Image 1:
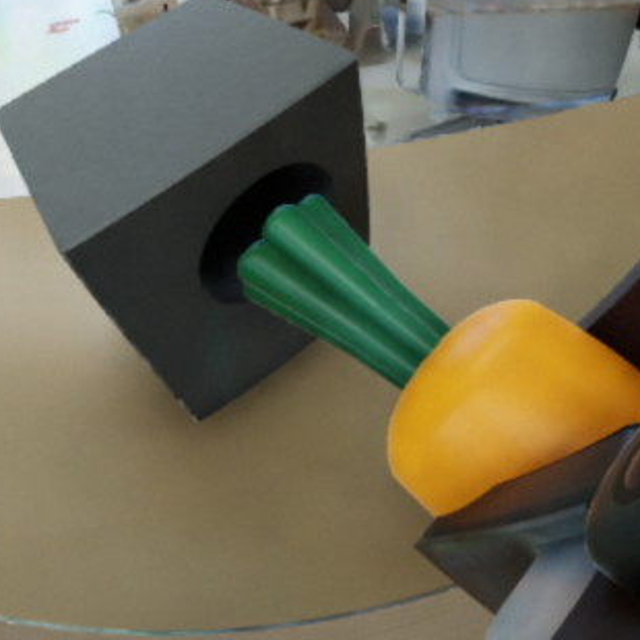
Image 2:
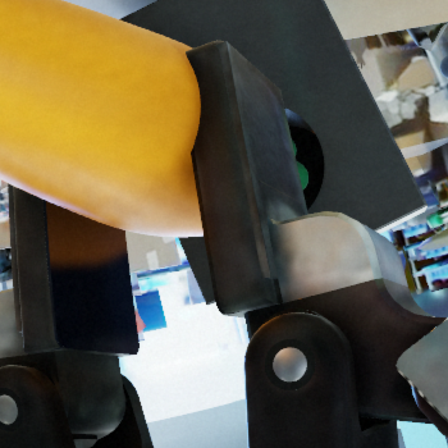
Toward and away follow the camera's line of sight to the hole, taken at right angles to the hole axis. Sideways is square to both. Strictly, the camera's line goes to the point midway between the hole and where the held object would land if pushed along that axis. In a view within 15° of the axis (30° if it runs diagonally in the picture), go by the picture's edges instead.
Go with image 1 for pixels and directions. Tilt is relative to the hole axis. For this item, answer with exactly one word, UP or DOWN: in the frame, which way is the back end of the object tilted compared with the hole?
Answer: UP
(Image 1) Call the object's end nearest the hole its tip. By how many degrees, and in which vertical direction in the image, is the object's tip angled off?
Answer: 4° down
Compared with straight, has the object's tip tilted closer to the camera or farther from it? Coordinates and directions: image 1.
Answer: Closer to the camera.
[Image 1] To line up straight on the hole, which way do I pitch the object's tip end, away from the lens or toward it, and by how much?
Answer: Away from the lens, 6°
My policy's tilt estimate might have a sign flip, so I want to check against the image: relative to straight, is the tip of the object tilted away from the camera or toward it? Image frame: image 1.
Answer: The tip is tilted toward the camera.
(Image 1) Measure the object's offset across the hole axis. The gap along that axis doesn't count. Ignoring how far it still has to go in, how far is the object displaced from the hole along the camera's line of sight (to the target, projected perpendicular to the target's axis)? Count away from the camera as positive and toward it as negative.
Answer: -3.4 mm
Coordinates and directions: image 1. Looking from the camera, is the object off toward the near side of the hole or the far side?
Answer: Near side
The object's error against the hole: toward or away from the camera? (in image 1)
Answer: Toward
